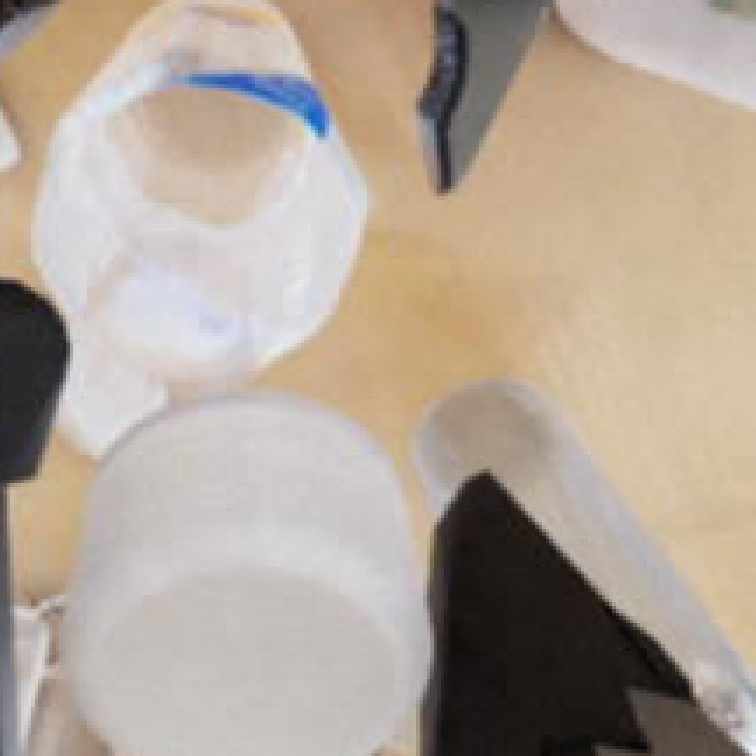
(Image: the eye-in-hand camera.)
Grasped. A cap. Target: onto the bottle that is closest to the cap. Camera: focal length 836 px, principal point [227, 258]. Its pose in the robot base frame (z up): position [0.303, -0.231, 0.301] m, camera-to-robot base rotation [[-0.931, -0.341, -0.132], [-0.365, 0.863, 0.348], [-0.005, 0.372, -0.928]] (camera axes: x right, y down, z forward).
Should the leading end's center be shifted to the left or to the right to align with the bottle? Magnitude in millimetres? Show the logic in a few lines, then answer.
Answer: Leading end at [245, 517], bottle at [167, 346]
Gap along the axis ≈ 34.5 mm
Pushed straight on, it lands at [241, 345]
Its miss has a component of 73.2 px to the right
Scale that way ≈ 7.54 px/mm
Offset = 73.2 / 7.54 = 9.7 mm
Answer: Left, 9.7 mm

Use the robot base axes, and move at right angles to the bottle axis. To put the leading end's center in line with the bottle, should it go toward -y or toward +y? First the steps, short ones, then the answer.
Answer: Move to the right ≈ -9.7 mm, along [-0.95, -0.30, 0.00]
Move further from the camera ≈ 0.8 mm, along [-0.30, 0.95, 0.00]
y: -9.7 × -0.3 + 0.8 × 0.95 = 3.7 mm
Answer: +y

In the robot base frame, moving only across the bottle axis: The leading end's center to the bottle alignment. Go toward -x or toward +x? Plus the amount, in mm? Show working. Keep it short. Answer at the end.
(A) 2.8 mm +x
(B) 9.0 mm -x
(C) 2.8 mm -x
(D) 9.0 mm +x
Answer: Move to the right ≈ -9.7 mm, along [-0.95, -0.30, 0.00]
Move further from the camera ≈ 0.8 mm, along [-0.30, 0.95, 0.00]
x: -9.7 × -0.95 + 0.8 × -0.3 = 9.0 mm
Answer: D

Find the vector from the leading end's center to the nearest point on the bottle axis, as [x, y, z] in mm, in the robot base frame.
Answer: [9.0, 3.7, 0.0]

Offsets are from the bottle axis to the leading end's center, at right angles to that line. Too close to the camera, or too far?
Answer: Too close.

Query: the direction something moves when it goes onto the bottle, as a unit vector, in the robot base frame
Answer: [0.00, 0.00, -1.00]

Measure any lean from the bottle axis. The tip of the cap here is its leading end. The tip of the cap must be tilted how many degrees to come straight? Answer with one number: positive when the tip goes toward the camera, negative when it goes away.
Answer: -4°

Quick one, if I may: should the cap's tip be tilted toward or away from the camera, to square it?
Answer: Away
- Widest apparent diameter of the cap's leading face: 318 px
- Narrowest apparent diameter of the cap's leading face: 242 px
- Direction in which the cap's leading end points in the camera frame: [0.02, -0.44, 0.90]
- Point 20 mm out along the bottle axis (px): [155, 431]
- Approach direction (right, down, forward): [0.01, -0.37, 0.93]
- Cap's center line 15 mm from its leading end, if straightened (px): [247, 644]
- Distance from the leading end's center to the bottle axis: 9.7 mm
